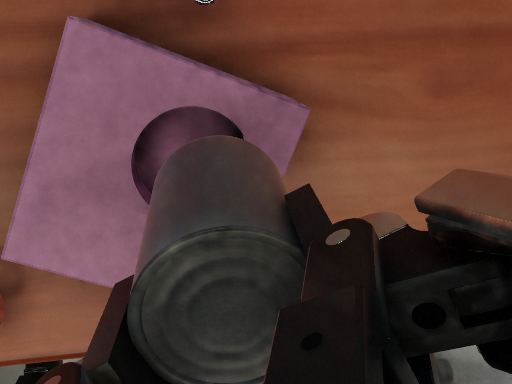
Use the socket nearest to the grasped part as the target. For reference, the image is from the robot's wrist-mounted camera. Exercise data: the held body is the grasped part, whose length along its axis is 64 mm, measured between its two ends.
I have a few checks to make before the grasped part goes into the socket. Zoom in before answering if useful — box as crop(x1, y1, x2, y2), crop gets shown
crop(80, 80, 380, 380)
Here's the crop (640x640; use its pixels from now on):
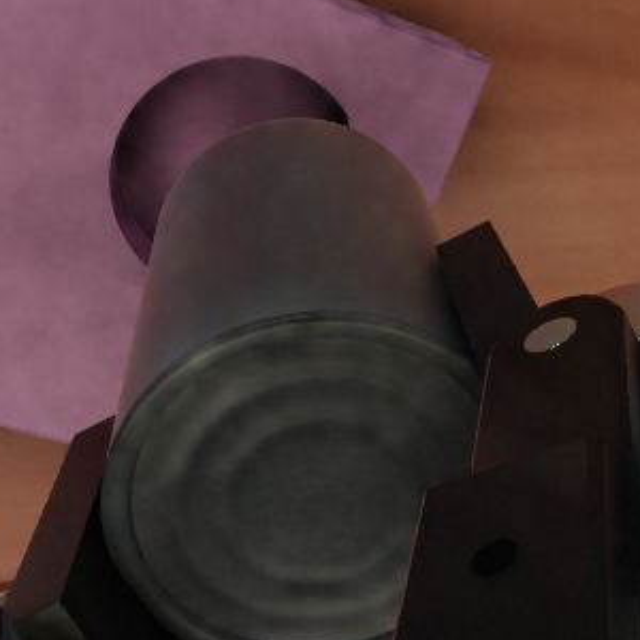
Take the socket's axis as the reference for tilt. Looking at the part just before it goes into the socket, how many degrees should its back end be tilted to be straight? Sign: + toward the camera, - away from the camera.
+6°
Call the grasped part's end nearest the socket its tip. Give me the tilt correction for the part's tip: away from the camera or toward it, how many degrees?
Away from the camera, 6°
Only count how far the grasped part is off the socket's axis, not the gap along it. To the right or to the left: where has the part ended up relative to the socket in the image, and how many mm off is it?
To the right, 7 mm
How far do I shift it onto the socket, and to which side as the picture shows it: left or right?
7 mm to the left
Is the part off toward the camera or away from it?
away
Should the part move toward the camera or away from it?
toward
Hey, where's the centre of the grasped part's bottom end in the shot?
(296, 251)
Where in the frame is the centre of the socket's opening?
(239, 183)
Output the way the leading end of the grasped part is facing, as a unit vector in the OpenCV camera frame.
[-0.11, -0.39, 0.91]
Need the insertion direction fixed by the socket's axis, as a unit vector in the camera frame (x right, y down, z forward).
[-0.14, -0.29, 0.94]
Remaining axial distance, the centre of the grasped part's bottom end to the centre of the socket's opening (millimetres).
Hard to tell when looking along the axis: probably 20 to 39 mm. A look from the side would settle it.
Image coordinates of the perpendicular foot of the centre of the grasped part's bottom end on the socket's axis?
(244, 224)
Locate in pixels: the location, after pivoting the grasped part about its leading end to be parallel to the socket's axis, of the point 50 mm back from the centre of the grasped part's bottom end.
(331, 390)
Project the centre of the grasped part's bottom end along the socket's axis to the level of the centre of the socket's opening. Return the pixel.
(286, 208)
